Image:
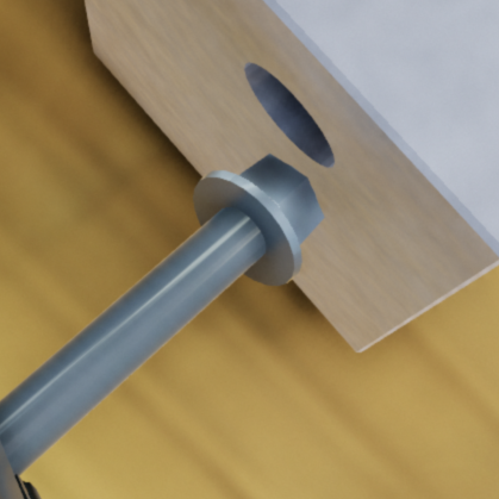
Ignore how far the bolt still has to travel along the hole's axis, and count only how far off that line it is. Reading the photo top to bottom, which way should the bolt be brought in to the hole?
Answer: Toward the top

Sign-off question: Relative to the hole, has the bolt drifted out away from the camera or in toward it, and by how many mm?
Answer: In toward the camera, 8.8 mm

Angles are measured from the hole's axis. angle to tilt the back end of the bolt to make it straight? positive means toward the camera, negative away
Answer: -20°

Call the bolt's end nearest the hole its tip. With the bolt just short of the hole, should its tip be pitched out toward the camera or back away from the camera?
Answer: Out toward the camera
